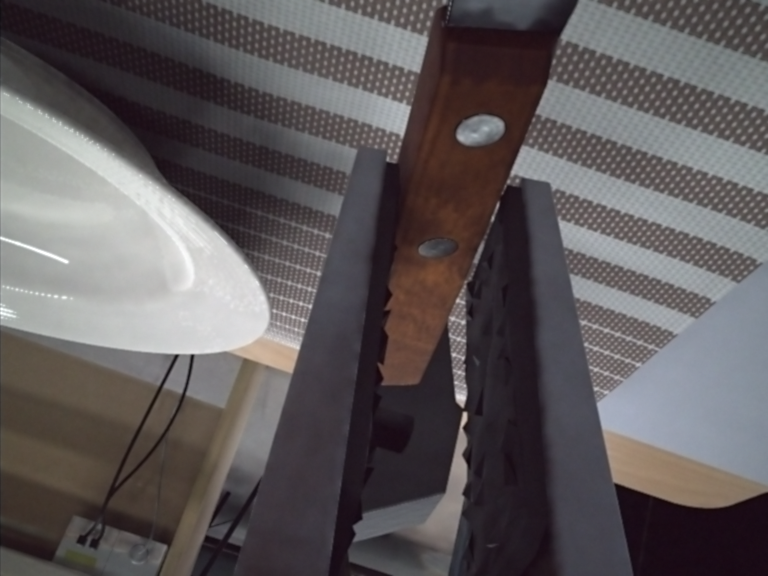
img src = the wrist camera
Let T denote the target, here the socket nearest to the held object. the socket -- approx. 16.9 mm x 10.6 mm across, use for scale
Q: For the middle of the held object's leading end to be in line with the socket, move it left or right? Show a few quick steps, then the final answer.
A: Leading end at (387, 365), socket at (380, 427)
Gap along the axis ≈ 34.7 mm
Pushed straight in, it lands at (371, 420)
Its miss has a component of 10.7 px left
Scale that way ≈ 3.91 px/mm
Offset = 10.7 / 3.91 = 2.7 mm
Answer: Right

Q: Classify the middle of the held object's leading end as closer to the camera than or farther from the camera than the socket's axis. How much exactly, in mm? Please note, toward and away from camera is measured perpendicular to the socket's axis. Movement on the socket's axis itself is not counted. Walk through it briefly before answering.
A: Leading end at (387, 365), socket at (380, 427)
Gap along the axis ≈ 34.7 mm
Pushed straight in, it lands at (371, 420)
Its miss has a component of 3.0 px farther from the camera
Scale that way ≈ 3.7 px/mm
Offset = 3.0 / 3.7 = 0.8 mm
Answer: 0.8 mm farther

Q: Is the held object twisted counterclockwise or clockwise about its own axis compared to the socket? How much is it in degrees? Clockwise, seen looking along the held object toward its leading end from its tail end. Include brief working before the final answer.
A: Across its leading end, its midline runs from (352, 365) to (421, 365)
Matched to the socket, that would run from (354, 355) to (421, 375)
So it's rolled about 17° counterclockwise
Answer: 17° counterclockwise

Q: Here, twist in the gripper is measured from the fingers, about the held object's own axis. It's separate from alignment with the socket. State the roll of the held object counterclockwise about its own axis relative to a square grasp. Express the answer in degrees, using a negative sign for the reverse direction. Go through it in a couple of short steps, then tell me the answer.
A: Across its leading end, its midline runs from (352, 365) to (421, 365)
Square in the fingers, that would run from (353, 359) to (421, 371)
So it's rolled about 10° counterclockwise
Answer: 10
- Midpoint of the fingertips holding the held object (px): (436, 231)
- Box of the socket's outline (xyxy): [344, 401, 414, 452]
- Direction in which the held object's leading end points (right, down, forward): [-0.12, 0.44, 0.89]
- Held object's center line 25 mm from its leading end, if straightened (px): (403, 311)
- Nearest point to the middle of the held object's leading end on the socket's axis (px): (398, 372)
